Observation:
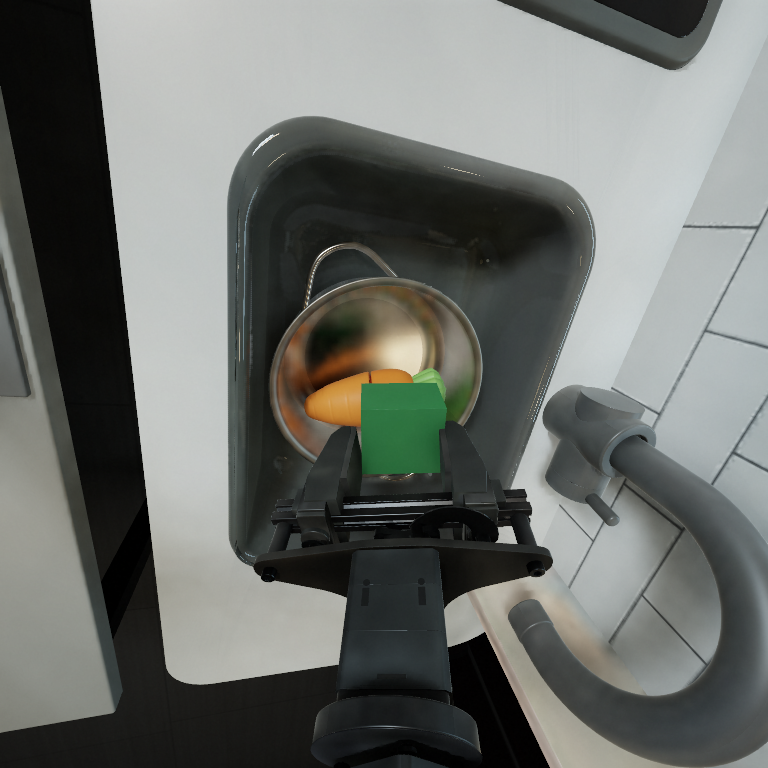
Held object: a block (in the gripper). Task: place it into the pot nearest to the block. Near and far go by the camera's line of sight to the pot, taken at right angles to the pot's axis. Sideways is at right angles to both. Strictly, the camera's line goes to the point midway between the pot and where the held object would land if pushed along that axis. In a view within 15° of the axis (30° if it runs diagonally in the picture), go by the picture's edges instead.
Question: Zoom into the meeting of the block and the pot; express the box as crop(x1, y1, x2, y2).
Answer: crop(190, 220, 540, 570)
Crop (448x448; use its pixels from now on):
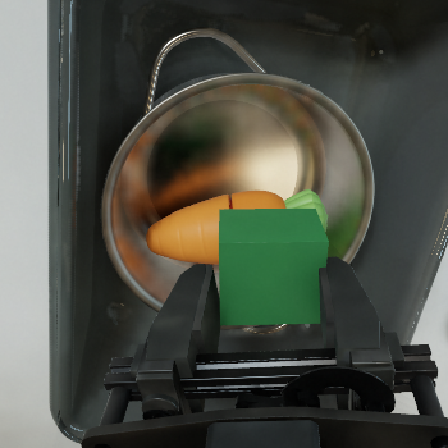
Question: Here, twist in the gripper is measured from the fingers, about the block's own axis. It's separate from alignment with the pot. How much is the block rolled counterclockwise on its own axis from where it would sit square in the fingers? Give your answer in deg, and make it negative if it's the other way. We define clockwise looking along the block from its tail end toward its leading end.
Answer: -7
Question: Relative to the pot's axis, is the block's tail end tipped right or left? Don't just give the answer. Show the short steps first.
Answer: Leading end at [266, 248]
20 mm back along its center line: [270, 276]
If it were straight, that would be at [280, 273]
The difference has a component of 9.9 px left
At about 2.67 px/mm, that's 9.9 / 2.67 = 3.7 mm
Its tail end leans asin(3.7 / 20) = 11° that way, so its leading end points right
Answer: left
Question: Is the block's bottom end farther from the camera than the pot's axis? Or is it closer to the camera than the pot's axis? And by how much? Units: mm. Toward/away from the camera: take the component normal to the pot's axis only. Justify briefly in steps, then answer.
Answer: Leading end at [266, 248], pot at [247, 216]
Gap along the axis ≈ 16.3 mm
Pushed straight in, it lands at [256, 230]
Its miss has a component of 16.5 px farther from the camera
Scale that way ≈ 1.97 px/mm
Offset = 16.5 / 1.97 = 8.4 mm
Answer: farther, 8.4 mm
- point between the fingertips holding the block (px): [267, 282]
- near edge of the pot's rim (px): [181, 99]
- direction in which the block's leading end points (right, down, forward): [-0.05, -0.45, 0.89]
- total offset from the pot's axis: 8.4 mm
